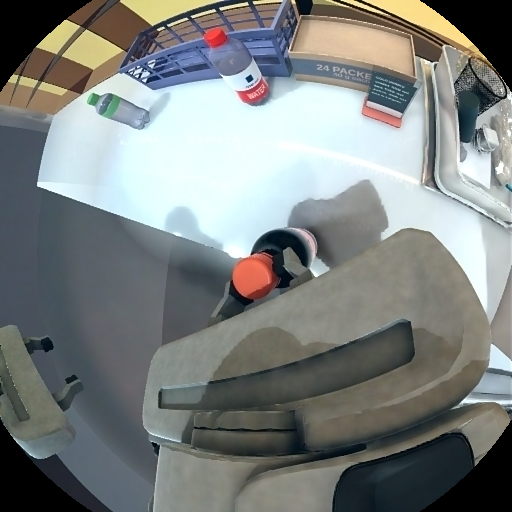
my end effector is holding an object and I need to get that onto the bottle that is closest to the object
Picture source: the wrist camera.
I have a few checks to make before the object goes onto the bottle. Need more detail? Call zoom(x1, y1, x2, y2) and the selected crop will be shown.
zoom(220, 220, 320, 320)
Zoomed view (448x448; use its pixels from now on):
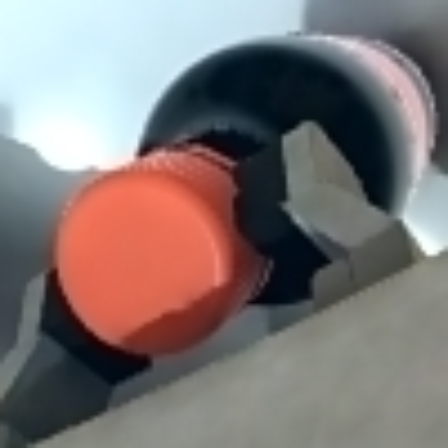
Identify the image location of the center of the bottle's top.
(198, 215)
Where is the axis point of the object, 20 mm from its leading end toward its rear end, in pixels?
(142, 264)
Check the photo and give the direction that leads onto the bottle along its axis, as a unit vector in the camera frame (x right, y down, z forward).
[0.32, -0.12, 0.94]
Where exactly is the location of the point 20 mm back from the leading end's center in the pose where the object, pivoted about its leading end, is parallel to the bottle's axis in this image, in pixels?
(148, 261)
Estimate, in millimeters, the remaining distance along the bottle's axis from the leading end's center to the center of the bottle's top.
2.2 mm
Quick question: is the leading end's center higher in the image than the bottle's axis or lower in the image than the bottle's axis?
Lower
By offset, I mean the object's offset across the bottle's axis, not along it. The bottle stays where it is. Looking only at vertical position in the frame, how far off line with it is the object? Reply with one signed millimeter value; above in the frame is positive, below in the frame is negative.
-3.1 mm
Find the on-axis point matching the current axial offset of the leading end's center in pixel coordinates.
(194, 217)
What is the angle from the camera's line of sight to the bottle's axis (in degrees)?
20°
